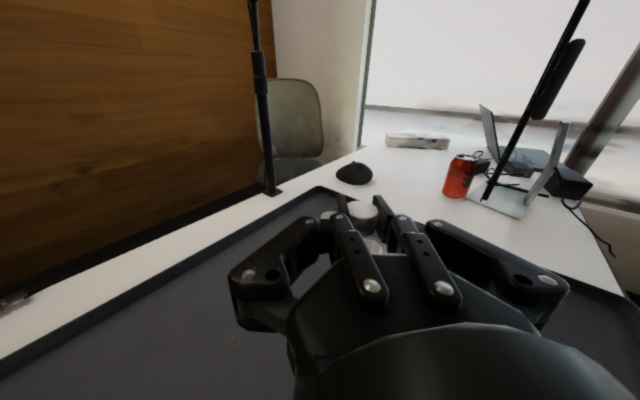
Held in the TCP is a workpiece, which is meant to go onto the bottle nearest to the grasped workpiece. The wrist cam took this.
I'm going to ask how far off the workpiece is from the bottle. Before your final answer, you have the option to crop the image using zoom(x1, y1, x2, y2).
zoom(310, 190, 410, 290)
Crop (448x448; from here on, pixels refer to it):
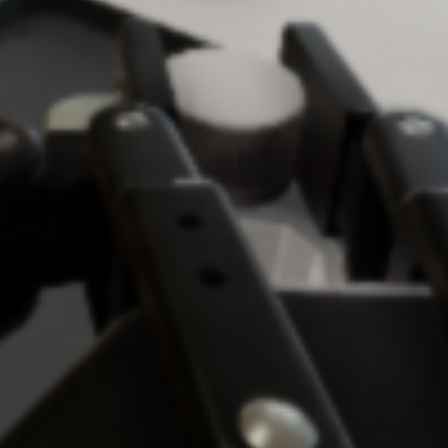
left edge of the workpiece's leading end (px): (142, 146)

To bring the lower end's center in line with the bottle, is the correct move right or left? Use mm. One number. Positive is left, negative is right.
-10.2
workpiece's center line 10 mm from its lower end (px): (225, 114)
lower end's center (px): (218, 161)
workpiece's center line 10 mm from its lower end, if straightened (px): (224, 114)

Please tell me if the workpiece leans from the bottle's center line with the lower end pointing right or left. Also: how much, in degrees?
left, 1 degree
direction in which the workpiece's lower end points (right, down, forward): [-0.03, 0.86, 0.51]
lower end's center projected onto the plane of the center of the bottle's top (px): (212, 205)
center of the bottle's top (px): (263, 260)

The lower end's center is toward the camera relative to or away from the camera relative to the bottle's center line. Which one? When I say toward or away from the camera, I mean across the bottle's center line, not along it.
away

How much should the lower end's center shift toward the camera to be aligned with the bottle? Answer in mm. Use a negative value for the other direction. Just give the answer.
11.8
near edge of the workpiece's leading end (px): (208, 209)
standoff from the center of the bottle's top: 10.3 mm
